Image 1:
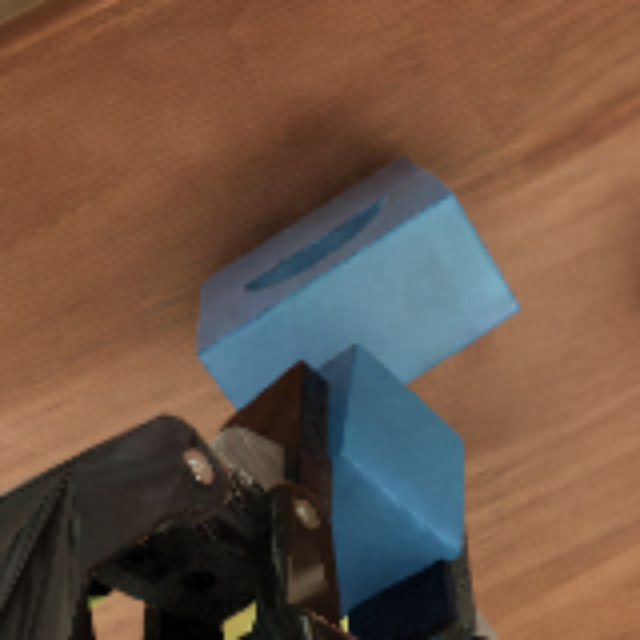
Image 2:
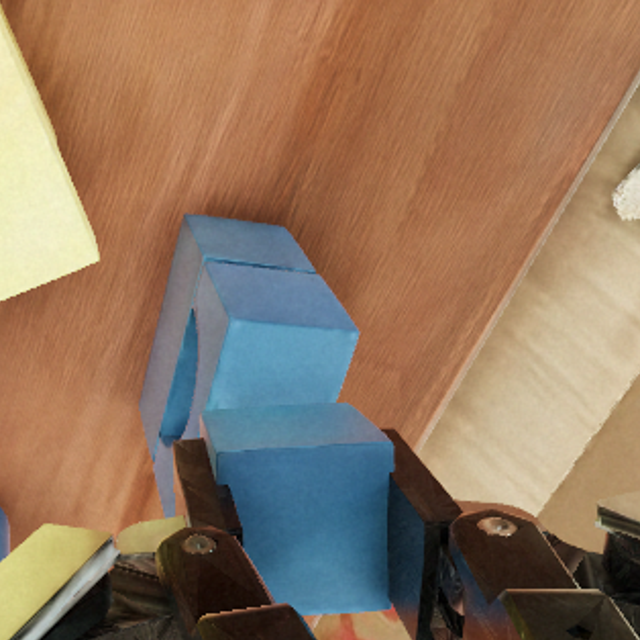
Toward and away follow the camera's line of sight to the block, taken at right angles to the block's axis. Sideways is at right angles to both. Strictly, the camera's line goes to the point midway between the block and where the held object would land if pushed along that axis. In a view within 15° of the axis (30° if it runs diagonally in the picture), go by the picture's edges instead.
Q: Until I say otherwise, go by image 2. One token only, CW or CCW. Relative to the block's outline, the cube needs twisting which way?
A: CW

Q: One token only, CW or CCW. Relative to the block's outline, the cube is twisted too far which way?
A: CCW

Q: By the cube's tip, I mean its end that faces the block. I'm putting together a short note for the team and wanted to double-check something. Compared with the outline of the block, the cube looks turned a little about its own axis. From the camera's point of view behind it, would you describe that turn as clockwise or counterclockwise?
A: Counterclockwise

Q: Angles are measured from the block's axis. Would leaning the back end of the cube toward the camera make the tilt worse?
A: Yes

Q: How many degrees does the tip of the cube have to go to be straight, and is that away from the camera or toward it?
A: 21°, toward the camera

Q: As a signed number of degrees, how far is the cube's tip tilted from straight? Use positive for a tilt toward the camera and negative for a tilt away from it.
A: -21°

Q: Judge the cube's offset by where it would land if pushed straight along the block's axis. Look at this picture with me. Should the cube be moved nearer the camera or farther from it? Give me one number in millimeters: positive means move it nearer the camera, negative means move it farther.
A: -11.2 mm
